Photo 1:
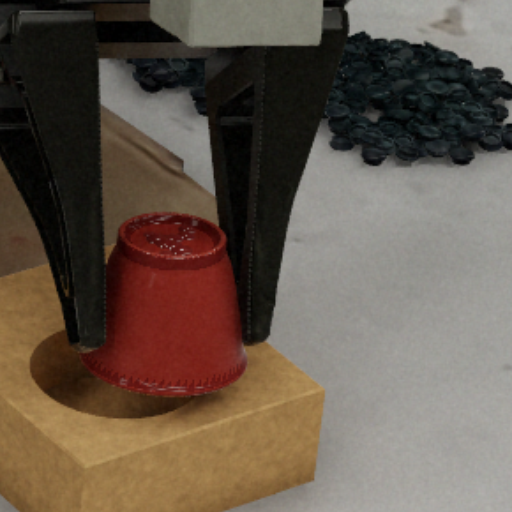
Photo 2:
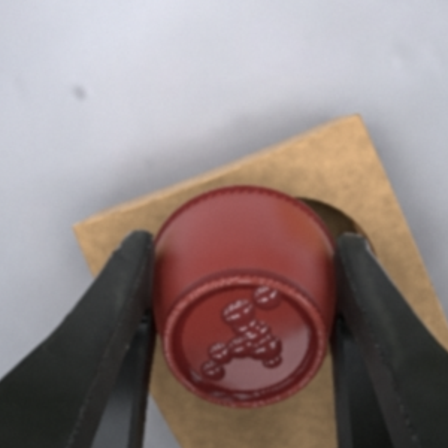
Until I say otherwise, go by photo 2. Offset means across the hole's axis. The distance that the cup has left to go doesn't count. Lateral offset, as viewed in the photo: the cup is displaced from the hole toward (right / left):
Left

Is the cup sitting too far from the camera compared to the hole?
No

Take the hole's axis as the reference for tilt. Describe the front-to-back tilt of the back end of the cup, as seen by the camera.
Leaning away from the camera

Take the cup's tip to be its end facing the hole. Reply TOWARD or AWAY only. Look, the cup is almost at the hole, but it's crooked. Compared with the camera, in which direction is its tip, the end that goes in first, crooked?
TOWARD
